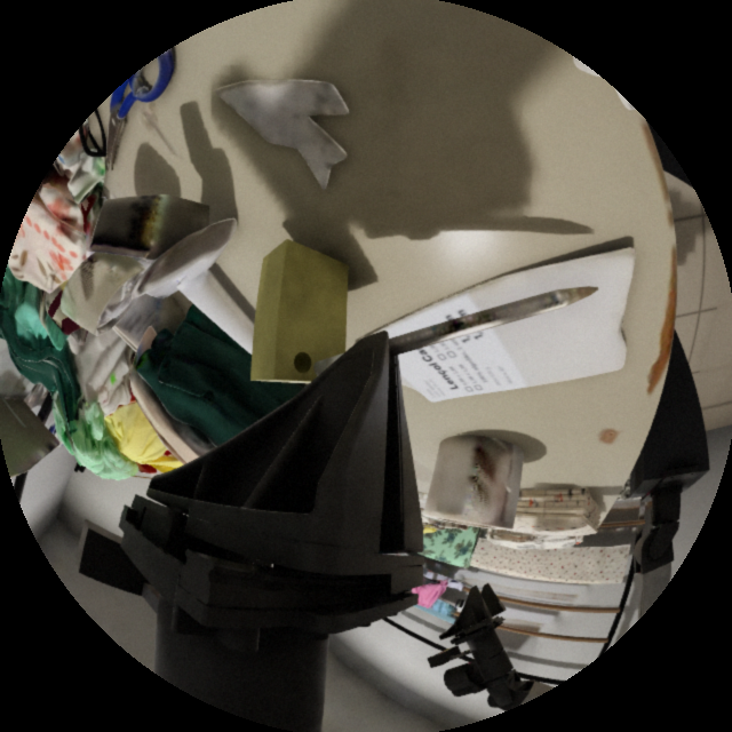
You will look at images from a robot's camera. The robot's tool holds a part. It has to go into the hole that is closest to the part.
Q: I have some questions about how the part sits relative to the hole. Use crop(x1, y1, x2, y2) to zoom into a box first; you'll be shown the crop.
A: crop(250, 310, 370, 430)
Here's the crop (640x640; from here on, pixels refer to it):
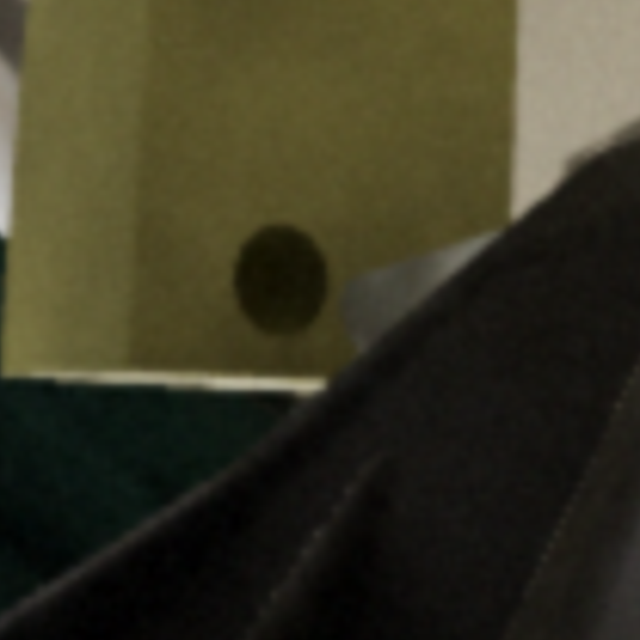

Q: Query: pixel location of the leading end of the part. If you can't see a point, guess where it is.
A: (366, 316)

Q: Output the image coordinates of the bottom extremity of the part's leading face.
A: (376, 357)

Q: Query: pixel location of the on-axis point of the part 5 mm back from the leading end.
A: (413, 302)

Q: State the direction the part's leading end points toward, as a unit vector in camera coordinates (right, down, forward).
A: [-0.88, 0.25, 0.40]

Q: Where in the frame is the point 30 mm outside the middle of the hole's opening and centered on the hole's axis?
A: (510, 253)

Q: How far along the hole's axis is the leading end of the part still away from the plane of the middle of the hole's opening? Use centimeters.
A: 1.0 cm

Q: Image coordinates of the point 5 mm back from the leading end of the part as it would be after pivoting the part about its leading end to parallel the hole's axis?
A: (402, 314)

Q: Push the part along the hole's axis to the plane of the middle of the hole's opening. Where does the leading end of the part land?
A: (300, 321)

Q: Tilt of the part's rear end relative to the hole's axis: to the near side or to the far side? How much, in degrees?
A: Unclear from this view: probably between 9° to the near side and 22° to the far side. A closer look or another angle would help.

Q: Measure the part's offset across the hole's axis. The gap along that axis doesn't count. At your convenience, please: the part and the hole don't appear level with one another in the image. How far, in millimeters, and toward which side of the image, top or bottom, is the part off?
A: Toward the bottom, 4 mm

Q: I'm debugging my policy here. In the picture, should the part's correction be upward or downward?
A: Upward

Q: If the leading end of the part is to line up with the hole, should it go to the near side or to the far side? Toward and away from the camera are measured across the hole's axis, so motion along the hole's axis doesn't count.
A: near side

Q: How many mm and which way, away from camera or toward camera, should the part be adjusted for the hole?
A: 2 mm toward the camera.
